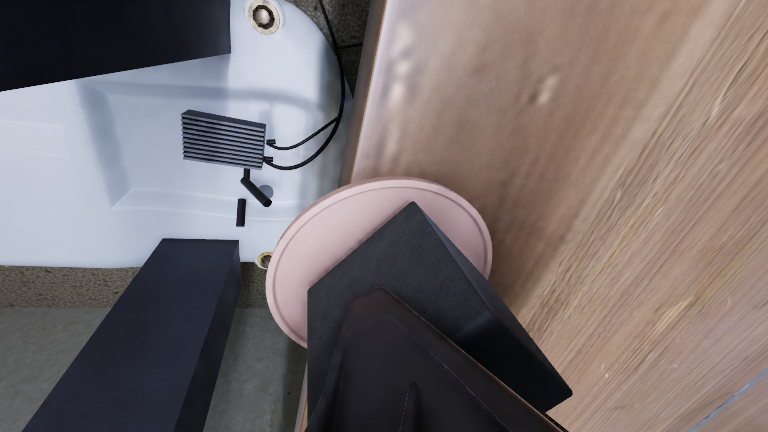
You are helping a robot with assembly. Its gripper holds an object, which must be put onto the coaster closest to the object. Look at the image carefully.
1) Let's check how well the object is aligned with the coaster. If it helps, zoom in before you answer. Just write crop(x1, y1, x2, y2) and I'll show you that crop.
crop(190, 0, 620, 430)
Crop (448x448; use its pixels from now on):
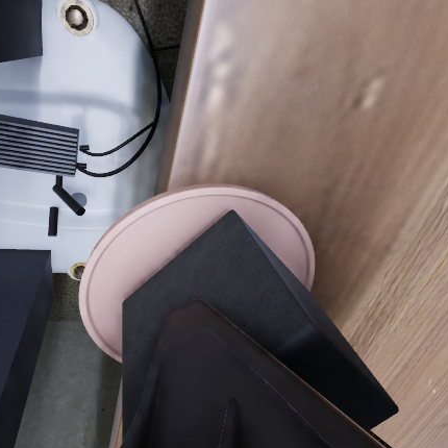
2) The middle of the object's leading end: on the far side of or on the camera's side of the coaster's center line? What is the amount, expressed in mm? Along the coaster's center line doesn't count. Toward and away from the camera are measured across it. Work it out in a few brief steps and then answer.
Leading end at (220, 294), coaster at (204, 295)
Gap along the axis ≈ 4.6 mm
Pushed straight on, it lands at (217, 286)
Its miss has a component of 3.8 px towards the camera
Scale that way ≈ 1.83 px/mm
Offset = 3.8 / 1.83 = 2.1 mm
Answer: camera's side, 2.1 mm
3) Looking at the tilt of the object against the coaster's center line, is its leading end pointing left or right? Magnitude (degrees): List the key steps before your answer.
Leading end at (220, 294)
10 mm back along its center line: (228, 312)
If it were straight, that would be at (228, 313)
The difference has a component of 0.1 px right
At about 2.78 px/mm, that's 0.1 / 2.78 = 0.0 mm
Its tail end leans asin(0.0 / 10) = 0° that way
Answer: 0°
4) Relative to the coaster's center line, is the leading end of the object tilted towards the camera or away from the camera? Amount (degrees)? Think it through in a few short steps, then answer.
If it were straight, the object would be seen about 45° from end-on
It's seen about 45° from end-on
Its tail end leans 45 - 45 = 0°
Answer: 0°
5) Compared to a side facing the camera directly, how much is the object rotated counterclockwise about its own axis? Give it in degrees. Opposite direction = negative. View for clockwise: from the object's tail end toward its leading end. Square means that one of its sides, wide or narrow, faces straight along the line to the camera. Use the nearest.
22
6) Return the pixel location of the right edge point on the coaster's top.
(307, 257)
